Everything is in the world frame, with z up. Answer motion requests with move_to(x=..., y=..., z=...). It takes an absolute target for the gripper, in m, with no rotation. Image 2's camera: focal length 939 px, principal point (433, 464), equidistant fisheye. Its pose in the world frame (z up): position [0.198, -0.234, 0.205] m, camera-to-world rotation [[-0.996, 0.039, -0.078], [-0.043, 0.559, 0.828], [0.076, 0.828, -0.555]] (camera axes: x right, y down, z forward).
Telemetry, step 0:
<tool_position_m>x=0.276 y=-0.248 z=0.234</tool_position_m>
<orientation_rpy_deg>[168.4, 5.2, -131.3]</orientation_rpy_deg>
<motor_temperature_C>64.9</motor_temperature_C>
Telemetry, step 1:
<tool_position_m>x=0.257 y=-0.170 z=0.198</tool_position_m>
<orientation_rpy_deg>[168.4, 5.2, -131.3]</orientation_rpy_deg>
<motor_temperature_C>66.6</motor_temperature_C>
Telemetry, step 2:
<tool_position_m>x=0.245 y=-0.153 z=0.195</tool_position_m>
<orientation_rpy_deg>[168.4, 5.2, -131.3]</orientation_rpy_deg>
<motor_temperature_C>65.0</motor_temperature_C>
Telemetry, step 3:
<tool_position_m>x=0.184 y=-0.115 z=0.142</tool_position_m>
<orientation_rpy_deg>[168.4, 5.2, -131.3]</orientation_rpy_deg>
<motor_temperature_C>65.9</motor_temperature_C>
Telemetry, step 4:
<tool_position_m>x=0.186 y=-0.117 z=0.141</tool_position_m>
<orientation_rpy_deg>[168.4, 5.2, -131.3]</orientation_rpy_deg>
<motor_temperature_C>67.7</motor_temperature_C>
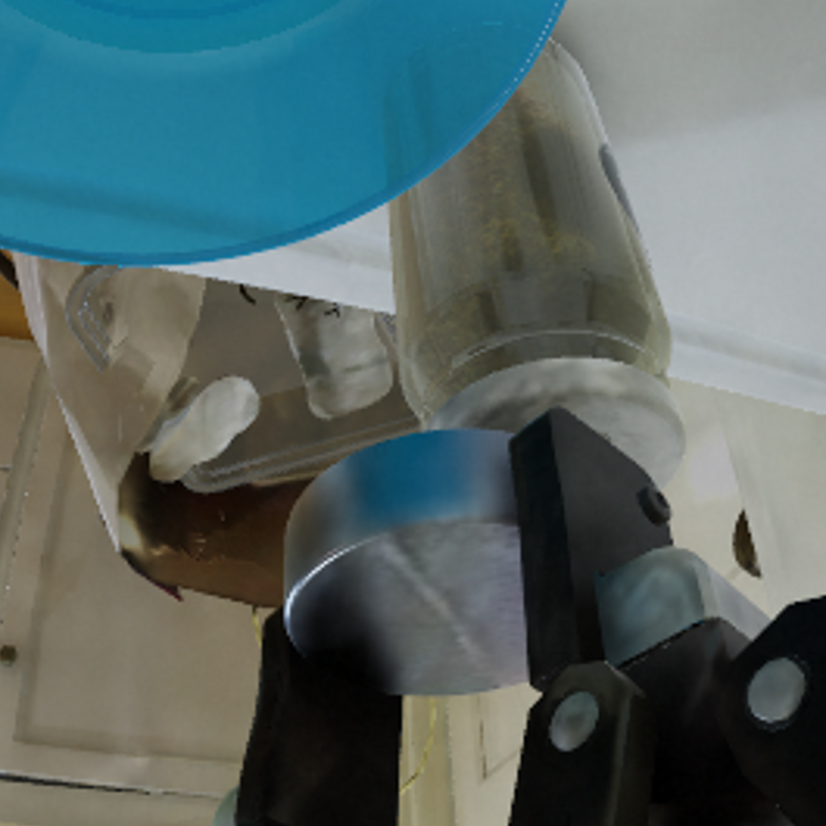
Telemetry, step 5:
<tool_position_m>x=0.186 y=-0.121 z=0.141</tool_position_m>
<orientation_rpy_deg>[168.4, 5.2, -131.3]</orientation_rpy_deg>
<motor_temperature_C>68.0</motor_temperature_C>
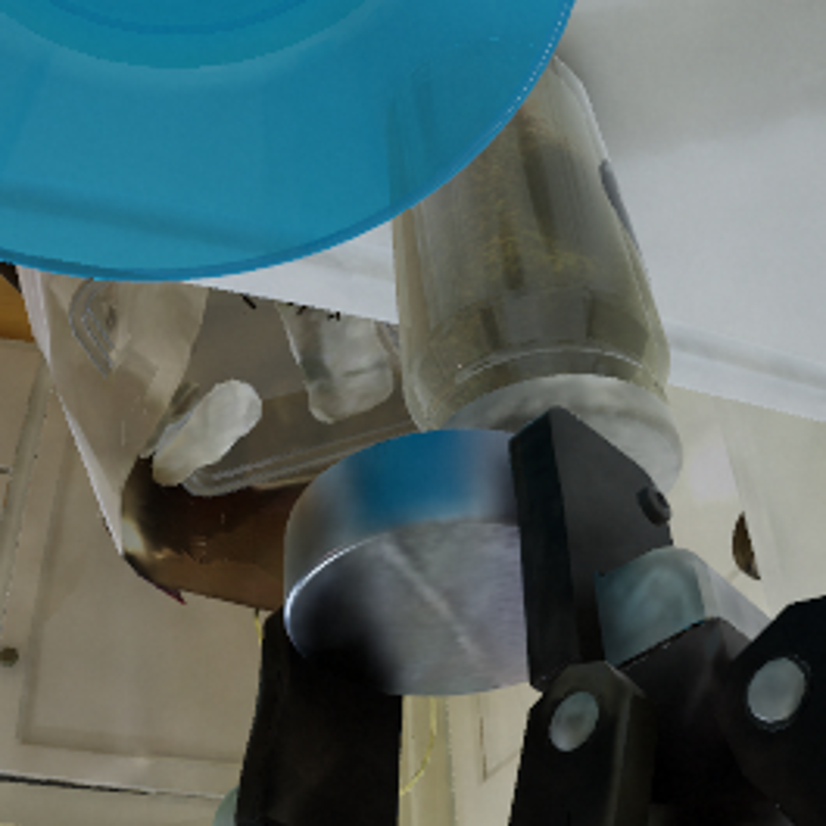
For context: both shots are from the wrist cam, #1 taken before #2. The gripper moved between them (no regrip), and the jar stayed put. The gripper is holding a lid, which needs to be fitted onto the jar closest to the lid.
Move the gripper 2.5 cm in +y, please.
move_to(x=0.186, y=-0.096, z=0.141)
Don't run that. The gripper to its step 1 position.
move_to(x=0.257, y=-0.170, z=0.198)
